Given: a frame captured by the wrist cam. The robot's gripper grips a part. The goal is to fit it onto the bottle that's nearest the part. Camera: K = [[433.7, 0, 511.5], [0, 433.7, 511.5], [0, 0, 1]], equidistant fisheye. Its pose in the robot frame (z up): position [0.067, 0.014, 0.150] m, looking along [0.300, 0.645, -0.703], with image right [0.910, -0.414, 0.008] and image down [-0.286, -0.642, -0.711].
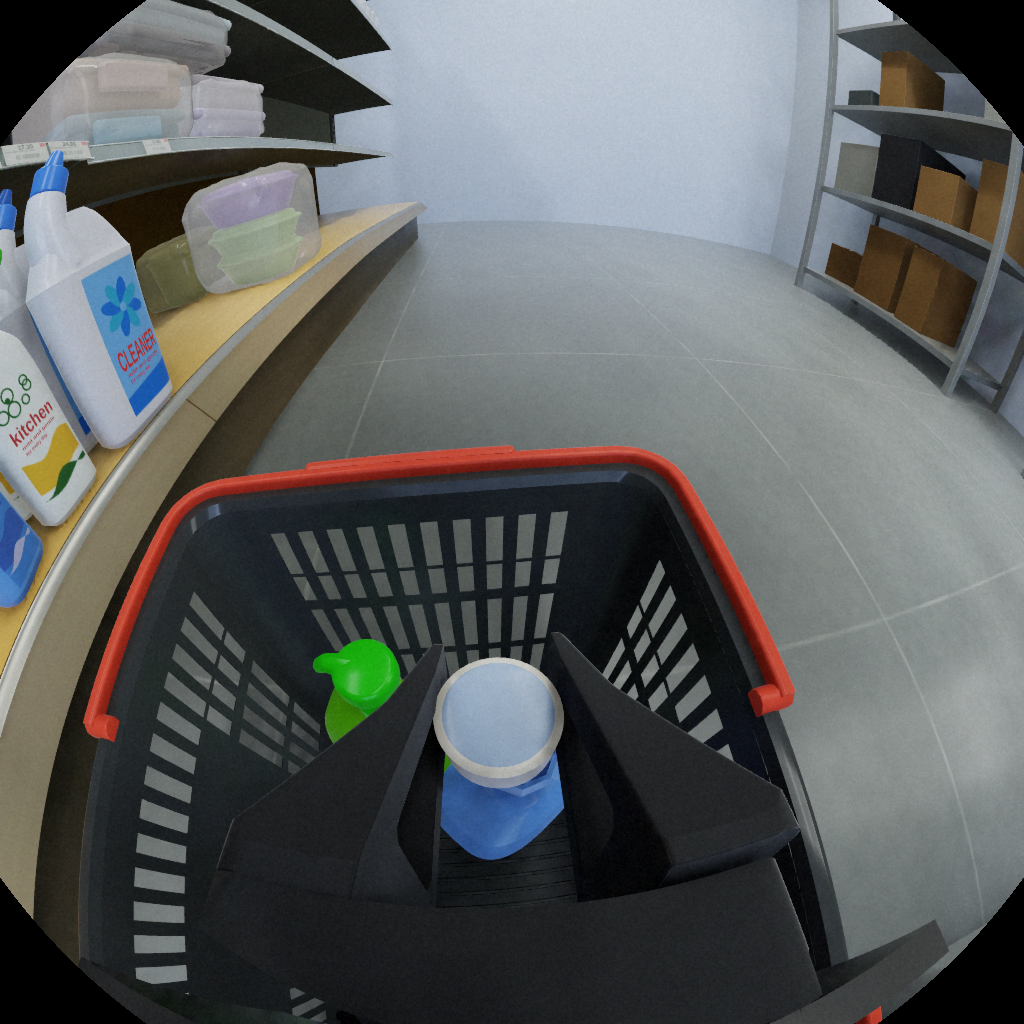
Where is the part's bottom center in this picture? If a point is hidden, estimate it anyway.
[499, 736]
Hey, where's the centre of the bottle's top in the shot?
[521, 752]
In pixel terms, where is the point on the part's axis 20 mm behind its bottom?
[498, 715]
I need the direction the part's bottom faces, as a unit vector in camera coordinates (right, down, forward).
[-0.01, 0.69, 0.72]
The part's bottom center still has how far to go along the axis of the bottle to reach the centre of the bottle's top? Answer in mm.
Hard to tell from nearly end-on: roughly 11 to 26 mm. A side view would settle it.
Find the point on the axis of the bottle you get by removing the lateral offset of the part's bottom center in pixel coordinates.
[523, 735]
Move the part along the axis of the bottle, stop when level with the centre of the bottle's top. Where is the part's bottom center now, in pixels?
[500, 753]
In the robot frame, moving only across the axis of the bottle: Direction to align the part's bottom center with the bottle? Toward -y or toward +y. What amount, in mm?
-y, 2.3 mm
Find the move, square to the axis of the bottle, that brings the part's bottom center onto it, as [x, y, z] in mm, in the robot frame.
[5.8, -2.3, 0.0]
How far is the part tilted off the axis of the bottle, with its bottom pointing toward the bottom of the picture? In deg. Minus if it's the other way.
-2
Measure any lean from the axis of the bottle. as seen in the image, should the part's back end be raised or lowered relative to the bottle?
it should be raised.
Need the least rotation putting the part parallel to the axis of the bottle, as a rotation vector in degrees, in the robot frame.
[-2, 0, 0]
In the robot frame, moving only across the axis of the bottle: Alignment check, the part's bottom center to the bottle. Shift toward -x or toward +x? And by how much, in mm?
+x, 5.8 mm
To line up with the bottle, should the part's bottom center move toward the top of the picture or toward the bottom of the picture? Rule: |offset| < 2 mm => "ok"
ok
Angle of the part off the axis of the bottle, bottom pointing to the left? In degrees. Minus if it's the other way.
0
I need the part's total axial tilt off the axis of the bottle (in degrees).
2°
